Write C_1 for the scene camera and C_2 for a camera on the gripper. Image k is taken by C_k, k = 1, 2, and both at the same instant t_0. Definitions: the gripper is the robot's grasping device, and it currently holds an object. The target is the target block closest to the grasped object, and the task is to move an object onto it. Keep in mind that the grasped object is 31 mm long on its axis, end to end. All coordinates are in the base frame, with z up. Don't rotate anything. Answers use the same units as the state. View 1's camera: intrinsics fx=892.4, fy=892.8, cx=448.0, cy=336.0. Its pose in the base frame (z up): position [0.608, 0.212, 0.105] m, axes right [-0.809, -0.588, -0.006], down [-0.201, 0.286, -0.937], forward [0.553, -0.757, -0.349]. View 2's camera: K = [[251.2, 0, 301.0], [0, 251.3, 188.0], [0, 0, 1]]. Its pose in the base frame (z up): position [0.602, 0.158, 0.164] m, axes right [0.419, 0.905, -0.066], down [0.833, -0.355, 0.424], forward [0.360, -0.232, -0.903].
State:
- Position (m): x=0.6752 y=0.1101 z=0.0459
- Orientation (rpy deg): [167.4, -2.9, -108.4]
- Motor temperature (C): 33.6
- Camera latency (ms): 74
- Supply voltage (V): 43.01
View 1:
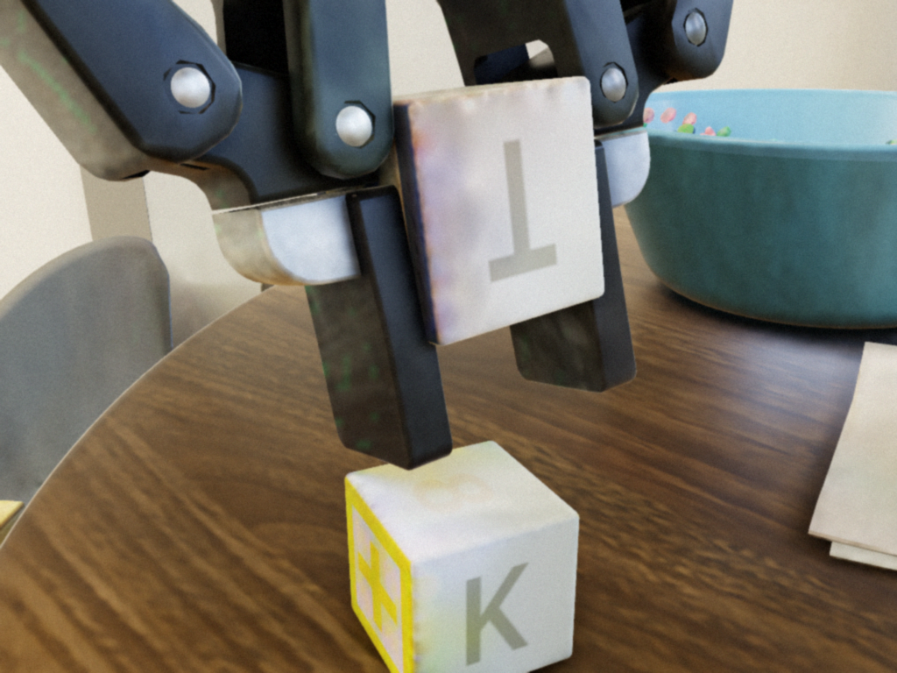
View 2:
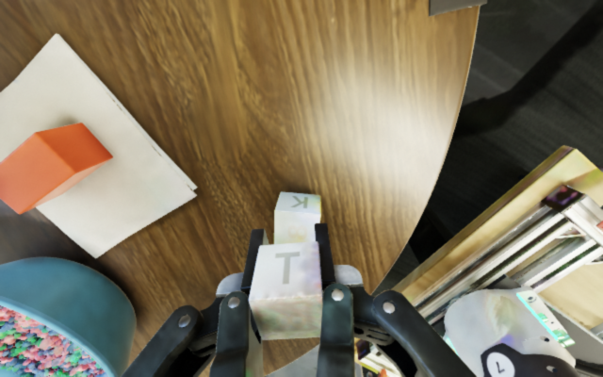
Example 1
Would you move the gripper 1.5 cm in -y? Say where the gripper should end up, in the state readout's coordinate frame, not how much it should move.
x=0.6752 y=0.0951 z=0.0459

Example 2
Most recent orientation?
[167.4, -2.9, -108.4]
